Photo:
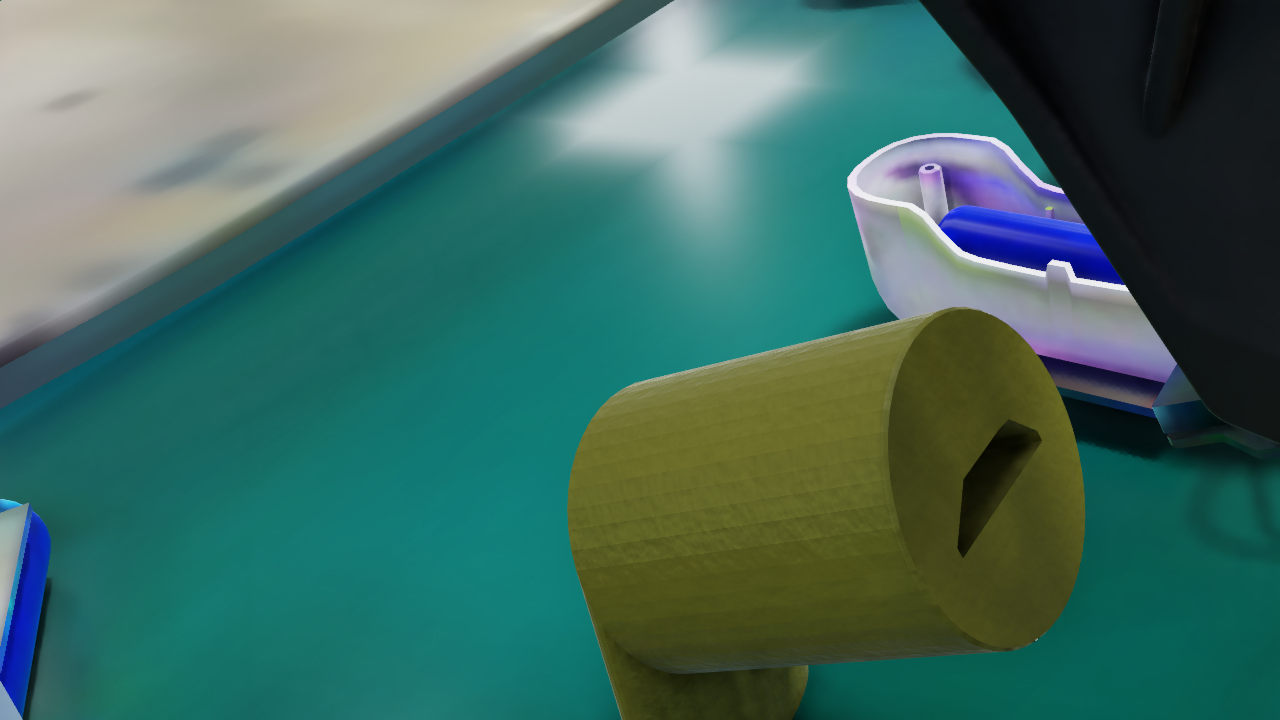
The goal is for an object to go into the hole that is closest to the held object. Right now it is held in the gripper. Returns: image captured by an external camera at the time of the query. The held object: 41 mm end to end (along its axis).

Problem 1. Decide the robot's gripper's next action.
Shift the object 5 mm toward the bottom of the picture and 6 mm to the near side. Then push it straight in.
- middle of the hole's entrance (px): (992, 475)
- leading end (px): (1172, 401)
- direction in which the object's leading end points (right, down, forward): [-0.71, 0.17, 0.68]
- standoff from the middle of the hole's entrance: 19 mm
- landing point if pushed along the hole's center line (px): (1014, 428)
